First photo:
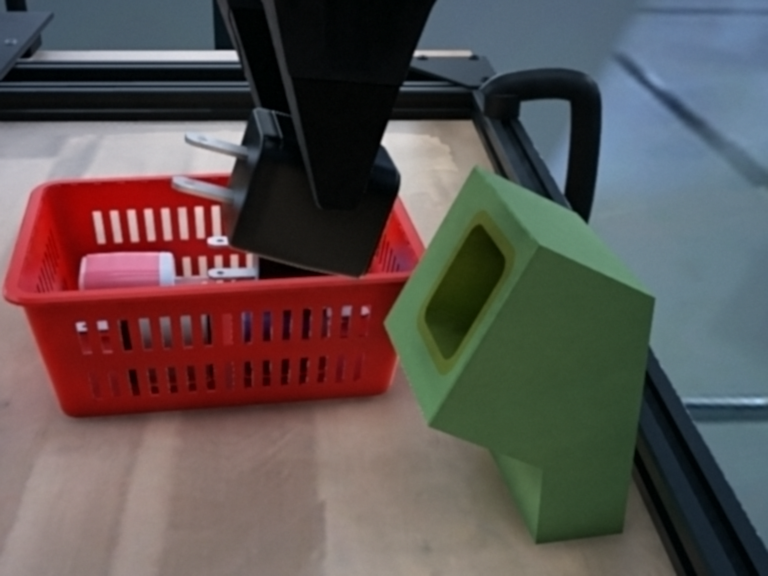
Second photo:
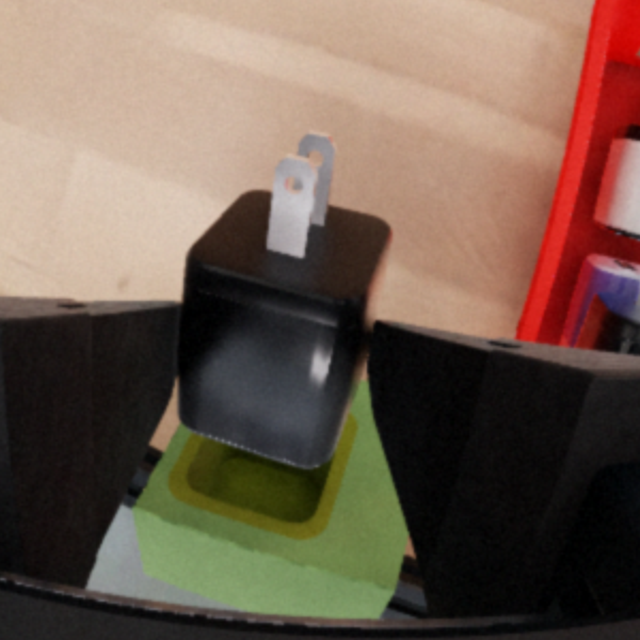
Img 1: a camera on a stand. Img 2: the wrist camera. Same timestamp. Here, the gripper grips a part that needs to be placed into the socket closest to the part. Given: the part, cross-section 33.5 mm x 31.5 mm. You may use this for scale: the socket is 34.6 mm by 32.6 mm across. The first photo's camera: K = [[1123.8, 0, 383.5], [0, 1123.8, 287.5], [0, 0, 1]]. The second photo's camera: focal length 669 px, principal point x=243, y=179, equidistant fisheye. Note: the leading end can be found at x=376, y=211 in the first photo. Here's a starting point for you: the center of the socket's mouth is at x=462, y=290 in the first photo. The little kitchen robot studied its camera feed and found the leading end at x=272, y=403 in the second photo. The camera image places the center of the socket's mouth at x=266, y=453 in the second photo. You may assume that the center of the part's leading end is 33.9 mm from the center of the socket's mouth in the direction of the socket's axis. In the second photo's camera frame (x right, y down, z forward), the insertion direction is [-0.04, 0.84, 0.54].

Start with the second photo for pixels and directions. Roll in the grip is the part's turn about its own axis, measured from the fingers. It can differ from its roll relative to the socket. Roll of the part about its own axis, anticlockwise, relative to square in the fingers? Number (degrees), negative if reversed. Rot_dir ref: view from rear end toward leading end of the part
-16.4

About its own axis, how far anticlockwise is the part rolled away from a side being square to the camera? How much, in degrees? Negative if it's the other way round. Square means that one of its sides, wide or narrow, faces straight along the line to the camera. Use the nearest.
-13.0

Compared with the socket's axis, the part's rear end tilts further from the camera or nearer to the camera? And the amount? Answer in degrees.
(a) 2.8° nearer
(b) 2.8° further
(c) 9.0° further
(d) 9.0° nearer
c

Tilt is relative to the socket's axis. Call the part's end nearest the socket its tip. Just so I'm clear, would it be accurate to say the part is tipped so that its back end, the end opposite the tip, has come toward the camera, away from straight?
No

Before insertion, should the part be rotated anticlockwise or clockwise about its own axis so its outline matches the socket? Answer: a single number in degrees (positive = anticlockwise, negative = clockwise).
1.5

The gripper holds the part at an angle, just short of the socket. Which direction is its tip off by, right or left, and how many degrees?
Left, 1.6 degrees

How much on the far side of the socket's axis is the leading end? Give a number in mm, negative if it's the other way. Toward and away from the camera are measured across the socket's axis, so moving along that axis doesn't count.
-10.7

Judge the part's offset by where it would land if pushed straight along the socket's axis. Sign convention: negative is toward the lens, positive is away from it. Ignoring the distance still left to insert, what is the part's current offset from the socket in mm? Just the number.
-10.7
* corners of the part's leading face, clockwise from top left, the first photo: x=385, y=141, x=407, y=179, x=367, y=284, x=349, y=239
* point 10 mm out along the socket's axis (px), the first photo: x=433, y=277
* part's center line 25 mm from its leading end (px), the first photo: x=290, y=189
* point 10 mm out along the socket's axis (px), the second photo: x=269, y=430
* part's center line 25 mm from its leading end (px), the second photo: x=287, y=303
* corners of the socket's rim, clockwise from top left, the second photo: x=230, y=386, x=346, y=420, x=309, y=528, x=178, y=486
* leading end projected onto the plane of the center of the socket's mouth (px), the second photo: x=262, y=488
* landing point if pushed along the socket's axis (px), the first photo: x=478, y=256

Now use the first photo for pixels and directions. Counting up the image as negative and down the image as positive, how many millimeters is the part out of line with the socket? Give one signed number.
-10.6 mm
